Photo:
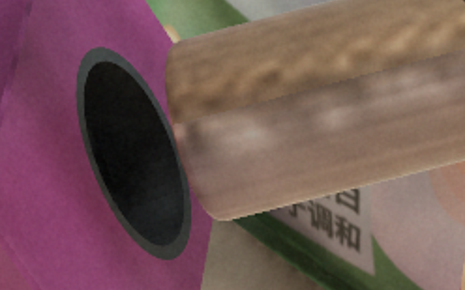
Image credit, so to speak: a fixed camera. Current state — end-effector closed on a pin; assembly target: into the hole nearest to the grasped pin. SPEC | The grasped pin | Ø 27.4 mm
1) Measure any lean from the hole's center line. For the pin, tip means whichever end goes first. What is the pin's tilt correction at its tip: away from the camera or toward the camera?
The tip needs 8.1° away from the camera.
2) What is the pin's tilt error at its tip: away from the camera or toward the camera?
The tip is off by 8.1° toward the camera.
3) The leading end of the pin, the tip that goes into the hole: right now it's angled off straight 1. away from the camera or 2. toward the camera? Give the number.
2
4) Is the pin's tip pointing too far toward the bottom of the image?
No
